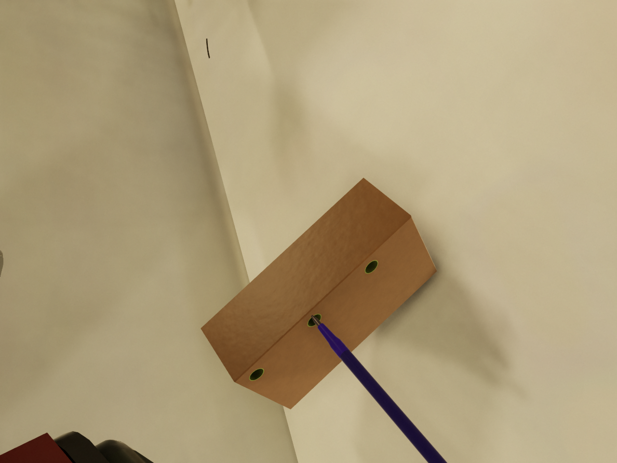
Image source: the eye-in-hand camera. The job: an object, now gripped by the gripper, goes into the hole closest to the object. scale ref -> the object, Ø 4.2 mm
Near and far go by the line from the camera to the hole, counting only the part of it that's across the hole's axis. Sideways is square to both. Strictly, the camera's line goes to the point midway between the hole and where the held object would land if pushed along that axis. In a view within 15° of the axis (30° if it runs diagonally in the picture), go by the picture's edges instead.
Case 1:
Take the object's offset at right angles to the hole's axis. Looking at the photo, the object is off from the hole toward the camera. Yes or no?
Yes
